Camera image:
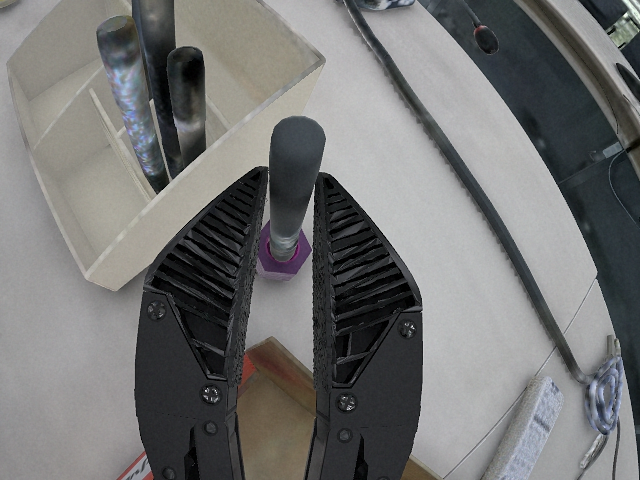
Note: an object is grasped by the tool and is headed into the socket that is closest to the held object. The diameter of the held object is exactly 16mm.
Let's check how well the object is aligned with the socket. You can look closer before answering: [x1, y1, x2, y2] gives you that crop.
[220, 200, 320, 300]
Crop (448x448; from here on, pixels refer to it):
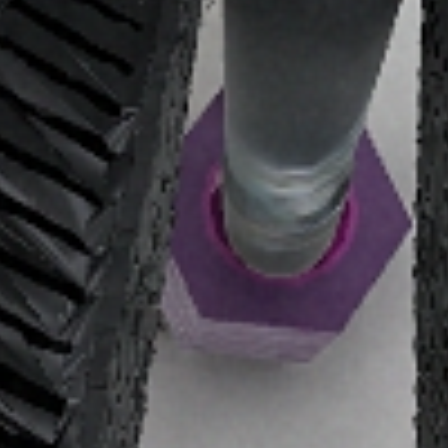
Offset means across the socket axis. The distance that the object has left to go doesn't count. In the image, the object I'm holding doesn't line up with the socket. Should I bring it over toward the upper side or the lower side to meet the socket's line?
upper
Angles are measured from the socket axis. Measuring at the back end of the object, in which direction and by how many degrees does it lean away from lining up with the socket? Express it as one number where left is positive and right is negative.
+8.3°
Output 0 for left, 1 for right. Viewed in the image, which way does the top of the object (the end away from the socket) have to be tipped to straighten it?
1
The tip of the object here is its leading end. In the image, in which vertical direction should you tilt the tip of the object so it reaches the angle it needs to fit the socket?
Down
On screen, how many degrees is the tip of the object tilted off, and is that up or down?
3.6°, up
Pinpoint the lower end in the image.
(278,231)
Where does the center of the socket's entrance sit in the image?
(280,207)
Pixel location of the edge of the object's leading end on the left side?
(229,229)
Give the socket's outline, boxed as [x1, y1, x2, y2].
[210, 139, 349, 277]
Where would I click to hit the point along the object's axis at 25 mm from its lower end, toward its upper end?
(283,193)
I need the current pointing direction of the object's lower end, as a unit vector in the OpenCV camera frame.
[-0.14, 0.23, 0.96]
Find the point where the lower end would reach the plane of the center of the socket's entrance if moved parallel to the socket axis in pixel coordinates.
(277,233)
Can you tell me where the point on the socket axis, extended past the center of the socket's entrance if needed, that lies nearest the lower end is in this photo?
(282,205)
